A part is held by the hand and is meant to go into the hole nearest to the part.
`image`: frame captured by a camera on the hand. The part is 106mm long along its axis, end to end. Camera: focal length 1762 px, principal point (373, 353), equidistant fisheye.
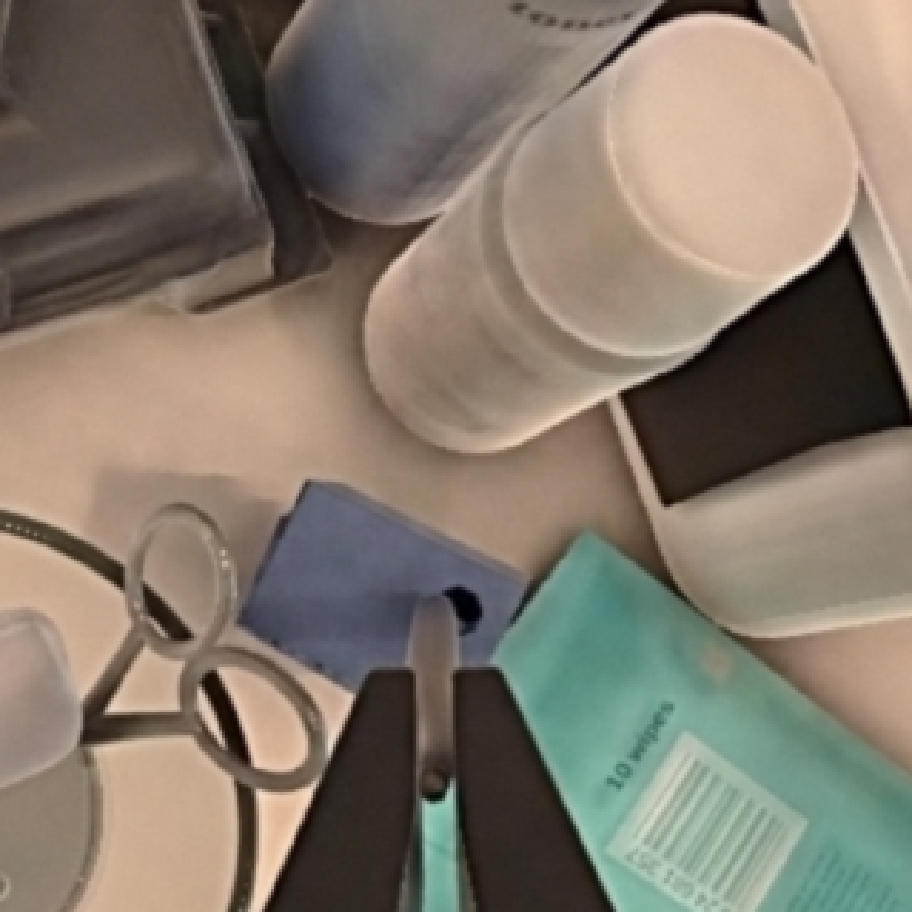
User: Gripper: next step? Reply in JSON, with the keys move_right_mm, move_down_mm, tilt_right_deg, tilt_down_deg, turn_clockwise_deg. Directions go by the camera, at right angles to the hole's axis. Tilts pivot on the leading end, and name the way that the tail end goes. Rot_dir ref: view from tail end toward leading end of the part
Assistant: {"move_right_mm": 2.9, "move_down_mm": 0.1, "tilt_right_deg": -4, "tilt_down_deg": -4, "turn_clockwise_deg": 0}
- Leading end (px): (435, 611)
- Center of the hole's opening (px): (457, 611)
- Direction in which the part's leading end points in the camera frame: [0.03, 0.01, 1.00]
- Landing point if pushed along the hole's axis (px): (436, 610)
